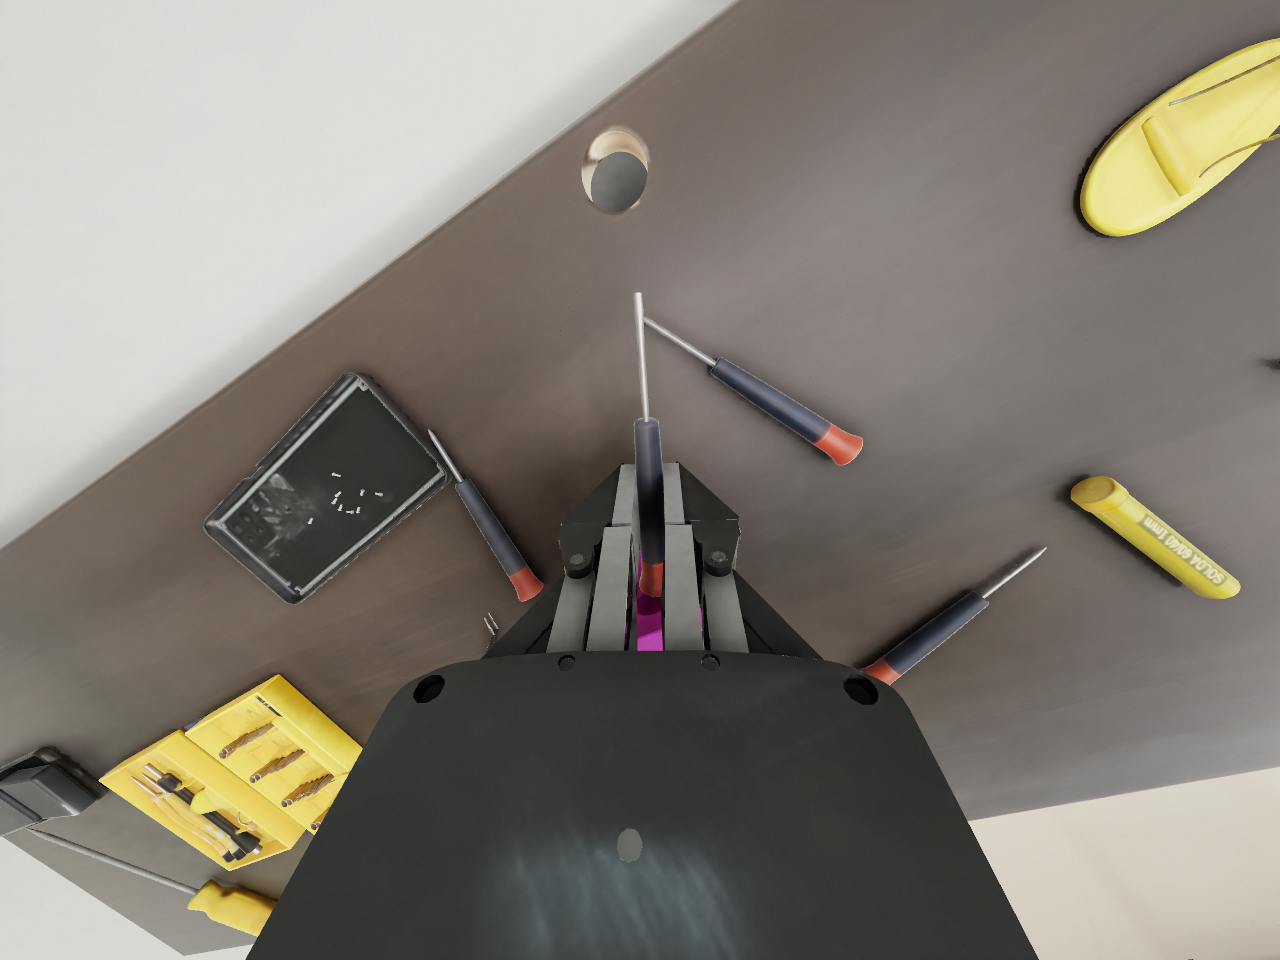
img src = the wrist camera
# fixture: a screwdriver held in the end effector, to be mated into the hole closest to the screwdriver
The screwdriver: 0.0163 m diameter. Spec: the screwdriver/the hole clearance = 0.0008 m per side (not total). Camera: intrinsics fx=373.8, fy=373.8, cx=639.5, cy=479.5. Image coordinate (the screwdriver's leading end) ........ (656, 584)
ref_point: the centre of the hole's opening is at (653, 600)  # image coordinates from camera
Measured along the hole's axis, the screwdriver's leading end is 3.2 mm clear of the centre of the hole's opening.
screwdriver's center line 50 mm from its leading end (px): (650, 492)
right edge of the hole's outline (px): (671, 591)
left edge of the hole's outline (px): (634, 610)
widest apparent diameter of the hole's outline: 40 px
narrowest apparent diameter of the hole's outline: 23 px
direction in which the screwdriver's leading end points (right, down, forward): [0.07, 0.86, 0.50]
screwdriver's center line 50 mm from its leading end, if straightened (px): (612, 489)
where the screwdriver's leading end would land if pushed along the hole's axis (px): (659, 589)
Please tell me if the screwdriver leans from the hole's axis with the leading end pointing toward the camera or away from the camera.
away
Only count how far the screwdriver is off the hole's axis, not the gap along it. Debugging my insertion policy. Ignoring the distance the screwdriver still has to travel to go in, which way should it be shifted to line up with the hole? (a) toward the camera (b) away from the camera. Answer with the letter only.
a
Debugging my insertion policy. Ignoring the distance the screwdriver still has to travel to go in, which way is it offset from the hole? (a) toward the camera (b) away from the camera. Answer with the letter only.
b
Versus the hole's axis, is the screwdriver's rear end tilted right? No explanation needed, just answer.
yes
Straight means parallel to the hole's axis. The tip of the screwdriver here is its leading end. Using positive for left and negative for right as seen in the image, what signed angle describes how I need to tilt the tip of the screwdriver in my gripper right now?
-15°
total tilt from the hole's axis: 22°
